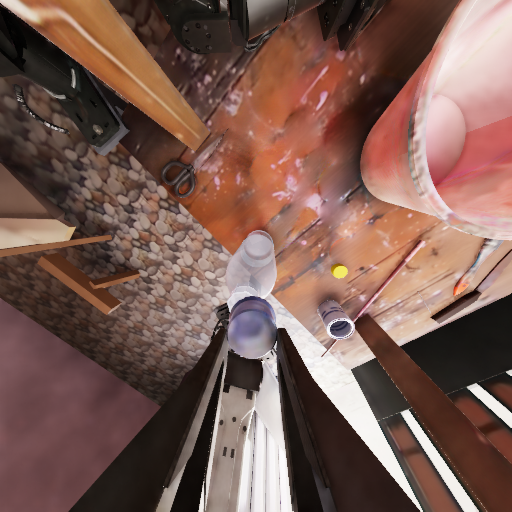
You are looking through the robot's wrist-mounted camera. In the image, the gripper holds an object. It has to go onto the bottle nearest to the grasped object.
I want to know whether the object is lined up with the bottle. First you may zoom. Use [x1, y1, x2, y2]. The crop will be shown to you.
[210, 260, 310, 360]
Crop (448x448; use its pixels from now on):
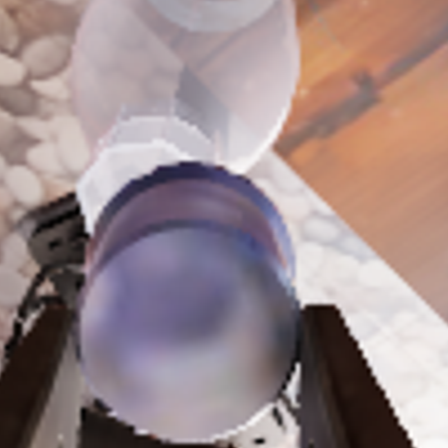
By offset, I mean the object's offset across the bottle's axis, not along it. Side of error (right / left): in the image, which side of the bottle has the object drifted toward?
Right
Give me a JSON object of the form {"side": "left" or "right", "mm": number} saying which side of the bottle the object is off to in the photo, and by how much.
{"side": "right", "mm": 9}
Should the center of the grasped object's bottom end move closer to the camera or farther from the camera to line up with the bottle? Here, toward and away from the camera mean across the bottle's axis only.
Farther
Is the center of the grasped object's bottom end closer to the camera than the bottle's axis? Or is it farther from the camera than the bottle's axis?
Closer
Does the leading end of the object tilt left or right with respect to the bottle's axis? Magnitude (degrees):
Left, 2°
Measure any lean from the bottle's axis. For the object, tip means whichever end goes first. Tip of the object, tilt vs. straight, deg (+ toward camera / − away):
-16°
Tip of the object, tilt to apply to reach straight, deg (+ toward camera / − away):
16°
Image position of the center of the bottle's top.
[149, 203]
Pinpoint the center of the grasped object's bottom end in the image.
[190, 263]
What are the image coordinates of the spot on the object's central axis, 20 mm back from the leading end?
[188, 335]
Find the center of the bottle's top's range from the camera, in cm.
12.9 cm
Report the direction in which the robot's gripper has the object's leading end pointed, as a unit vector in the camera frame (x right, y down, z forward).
[-0.01, -0.04, 1.00]
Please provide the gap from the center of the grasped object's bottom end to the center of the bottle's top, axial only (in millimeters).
16 mm
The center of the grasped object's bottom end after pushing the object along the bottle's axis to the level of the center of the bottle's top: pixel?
[199, 200]
